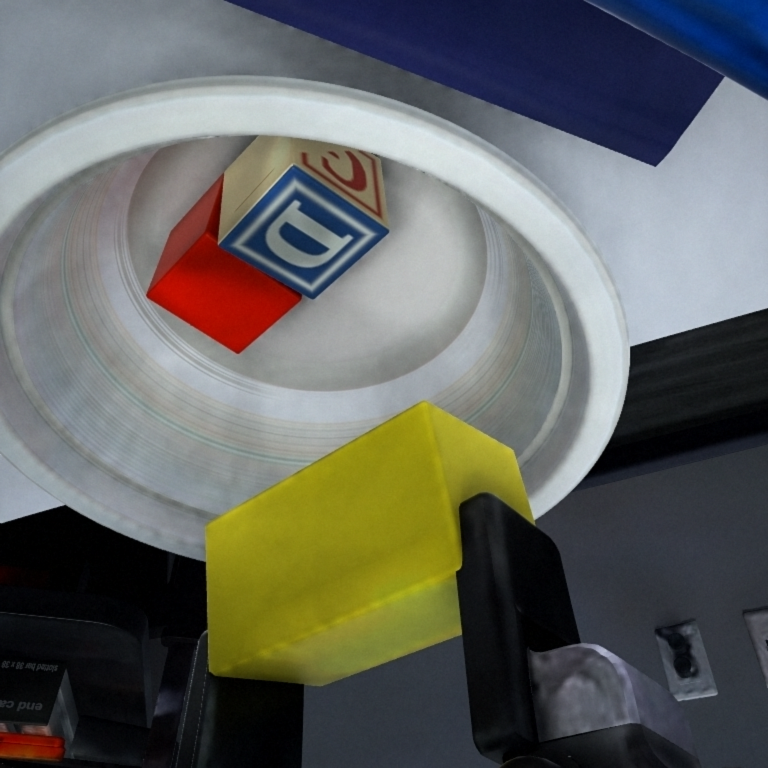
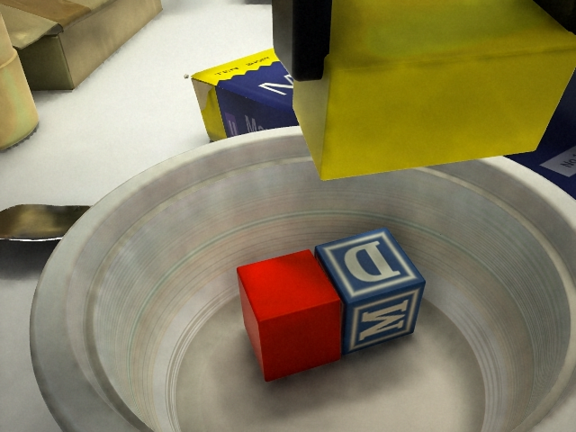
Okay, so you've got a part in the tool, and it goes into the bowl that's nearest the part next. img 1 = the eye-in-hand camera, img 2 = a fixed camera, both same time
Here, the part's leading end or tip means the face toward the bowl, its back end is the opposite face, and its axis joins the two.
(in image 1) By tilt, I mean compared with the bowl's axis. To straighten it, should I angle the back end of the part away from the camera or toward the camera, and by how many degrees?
Toward the camera, 8 degrees
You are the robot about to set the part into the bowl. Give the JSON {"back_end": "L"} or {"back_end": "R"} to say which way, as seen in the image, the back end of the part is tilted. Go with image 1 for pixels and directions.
{"back_end": "R"}
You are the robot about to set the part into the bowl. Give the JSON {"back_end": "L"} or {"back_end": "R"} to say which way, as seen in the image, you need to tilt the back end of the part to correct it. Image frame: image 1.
{"back_end": "L"}
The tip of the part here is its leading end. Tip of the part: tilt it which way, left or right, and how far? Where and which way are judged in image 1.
11° to the right
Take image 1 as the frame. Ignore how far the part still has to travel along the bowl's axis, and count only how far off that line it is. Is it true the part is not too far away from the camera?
Yes
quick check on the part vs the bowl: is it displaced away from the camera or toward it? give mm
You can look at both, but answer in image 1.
toward the camera, 16.8 mm
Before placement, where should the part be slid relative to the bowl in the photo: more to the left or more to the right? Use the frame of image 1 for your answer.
It should be slid more to the left.
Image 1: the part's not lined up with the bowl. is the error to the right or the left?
to the right
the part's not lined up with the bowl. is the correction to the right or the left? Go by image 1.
to the left
